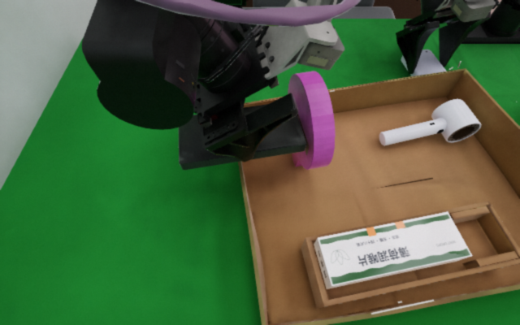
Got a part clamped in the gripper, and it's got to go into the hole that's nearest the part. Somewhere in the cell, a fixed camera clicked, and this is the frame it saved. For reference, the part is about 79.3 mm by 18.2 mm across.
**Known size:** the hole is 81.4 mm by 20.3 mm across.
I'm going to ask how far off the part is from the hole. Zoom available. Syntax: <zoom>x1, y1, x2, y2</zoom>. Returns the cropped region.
<zoom>140, 0, 370, 230</zoom>
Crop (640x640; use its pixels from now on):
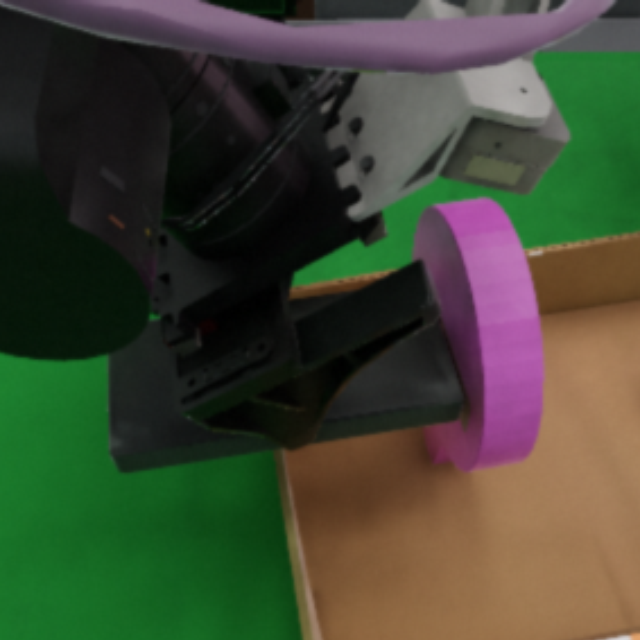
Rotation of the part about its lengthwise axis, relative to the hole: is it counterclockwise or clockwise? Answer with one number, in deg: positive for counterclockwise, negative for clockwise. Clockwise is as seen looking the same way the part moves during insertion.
2
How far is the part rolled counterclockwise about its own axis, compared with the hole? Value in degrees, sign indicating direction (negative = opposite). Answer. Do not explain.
2
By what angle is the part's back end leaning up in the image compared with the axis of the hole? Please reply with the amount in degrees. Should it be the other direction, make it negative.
1
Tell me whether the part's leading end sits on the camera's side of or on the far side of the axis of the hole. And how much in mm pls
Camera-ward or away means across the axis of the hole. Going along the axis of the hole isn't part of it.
Hard to tell from this view: probably between 30.0 mm to the camera's side and 9.0 mm to the camera's side. A closer look or another angle would help.
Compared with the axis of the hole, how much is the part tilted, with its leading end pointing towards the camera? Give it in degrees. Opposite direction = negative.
0
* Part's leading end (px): [443, 347]
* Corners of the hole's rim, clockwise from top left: [424, 270], [466, 395], [461, 418], [422, 297]
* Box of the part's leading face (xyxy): [424, 279, 466, 420]
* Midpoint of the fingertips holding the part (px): [302, 365]
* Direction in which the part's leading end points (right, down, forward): [0.99, -0.16, 0.07]
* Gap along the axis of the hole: 3.2 mm
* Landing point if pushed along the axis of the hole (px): [450, 346]
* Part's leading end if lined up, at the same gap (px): [436, 343]
